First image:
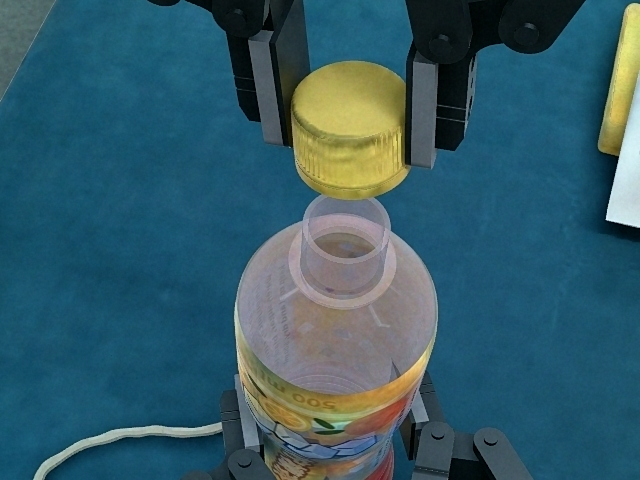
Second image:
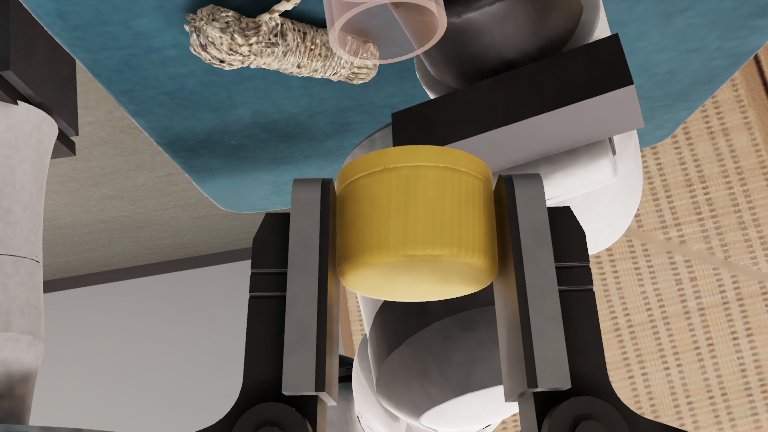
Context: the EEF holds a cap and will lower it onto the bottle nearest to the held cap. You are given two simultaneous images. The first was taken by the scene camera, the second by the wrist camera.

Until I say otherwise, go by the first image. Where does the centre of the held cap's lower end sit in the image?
(353, 156)

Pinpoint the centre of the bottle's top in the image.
(346, 225)

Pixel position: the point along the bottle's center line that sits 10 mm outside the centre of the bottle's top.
(349, 206)

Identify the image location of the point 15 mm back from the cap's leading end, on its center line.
(351, 113)

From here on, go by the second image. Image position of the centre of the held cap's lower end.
(413, 183)

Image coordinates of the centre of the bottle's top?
(388, 33)

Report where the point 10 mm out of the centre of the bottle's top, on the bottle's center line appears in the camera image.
(396, 75)

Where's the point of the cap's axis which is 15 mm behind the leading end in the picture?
(416, 255)

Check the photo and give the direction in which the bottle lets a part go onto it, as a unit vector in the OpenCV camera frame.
[-0.17, -0.95, 0.27]

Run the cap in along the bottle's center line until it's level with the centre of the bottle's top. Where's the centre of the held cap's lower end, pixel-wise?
(385, 34)

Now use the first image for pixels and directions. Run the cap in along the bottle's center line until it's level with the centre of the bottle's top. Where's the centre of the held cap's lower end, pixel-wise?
(344, 224)

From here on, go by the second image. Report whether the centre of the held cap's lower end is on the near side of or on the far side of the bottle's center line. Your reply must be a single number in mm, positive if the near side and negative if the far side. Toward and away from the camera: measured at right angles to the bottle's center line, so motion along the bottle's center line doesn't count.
0.2

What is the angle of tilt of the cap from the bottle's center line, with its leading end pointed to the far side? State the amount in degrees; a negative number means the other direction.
8

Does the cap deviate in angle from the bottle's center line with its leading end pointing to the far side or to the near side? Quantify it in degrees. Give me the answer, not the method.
8 degrees to the far side

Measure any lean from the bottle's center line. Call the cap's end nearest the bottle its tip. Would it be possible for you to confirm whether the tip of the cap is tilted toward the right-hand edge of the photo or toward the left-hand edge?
It is tilted toward the right-hand edge.

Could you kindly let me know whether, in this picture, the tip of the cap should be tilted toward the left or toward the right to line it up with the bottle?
The tip should be tilted toward the left.

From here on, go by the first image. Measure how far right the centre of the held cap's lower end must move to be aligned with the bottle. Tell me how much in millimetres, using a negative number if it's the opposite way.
0.6

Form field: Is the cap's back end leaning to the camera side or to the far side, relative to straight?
The back end leans 8° to the far side.

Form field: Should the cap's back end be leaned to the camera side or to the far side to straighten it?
The back end should be leaned 8° to the camera side.
